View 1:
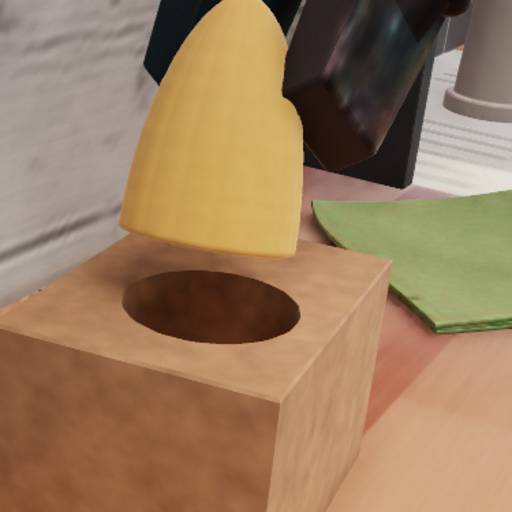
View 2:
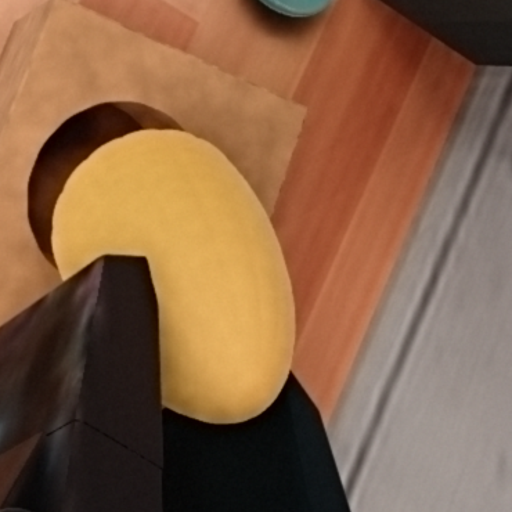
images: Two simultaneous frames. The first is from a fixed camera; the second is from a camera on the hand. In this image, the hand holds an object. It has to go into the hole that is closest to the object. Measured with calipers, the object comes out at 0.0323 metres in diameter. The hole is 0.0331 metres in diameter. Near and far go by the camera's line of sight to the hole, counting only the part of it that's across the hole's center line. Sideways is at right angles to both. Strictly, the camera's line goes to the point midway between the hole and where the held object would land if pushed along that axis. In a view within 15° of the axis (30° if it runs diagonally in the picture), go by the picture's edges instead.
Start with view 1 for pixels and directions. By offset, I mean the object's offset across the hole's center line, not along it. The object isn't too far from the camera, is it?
Yes, it is.

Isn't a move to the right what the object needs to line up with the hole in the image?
Yes

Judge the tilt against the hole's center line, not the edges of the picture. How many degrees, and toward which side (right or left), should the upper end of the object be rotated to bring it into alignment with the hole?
4° to the left

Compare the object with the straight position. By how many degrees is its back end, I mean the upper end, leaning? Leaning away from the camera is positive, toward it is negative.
+15°

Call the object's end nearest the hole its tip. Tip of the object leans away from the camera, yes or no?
No
